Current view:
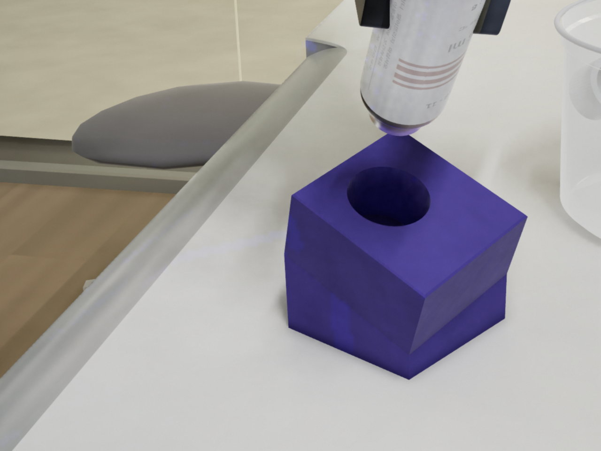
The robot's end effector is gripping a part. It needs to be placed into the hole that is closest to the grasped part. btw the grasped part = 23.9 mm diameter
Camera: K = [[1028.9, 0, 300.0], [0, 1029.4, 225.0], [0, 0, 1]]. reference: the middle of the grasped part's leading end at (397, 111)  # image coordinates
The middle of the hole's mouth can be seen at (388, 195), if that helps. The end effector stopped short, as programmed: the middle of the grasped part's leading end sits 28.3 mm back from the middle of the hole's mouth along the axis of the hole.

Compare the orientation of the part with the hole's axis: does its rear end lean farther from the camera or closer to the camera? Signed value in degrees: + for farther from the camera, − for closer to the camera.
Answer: -14
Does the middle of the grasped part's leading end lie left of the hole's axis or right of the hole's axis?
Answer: left
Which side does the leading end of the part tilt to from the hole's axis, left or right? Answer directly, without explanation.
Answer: left
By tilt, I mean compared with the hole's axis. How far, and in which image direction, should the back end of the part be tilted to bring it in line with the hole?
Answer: 3° to the left
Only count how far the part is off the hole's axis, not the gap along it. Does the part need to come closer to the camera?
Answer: Yes.
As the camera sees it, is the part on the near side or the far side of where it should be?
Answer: the far side
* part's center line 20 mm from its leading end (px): (410, 66)
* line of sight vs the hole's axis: 47 deg
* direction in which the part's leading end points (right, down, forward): [-0.10, 0.49, 0.87]
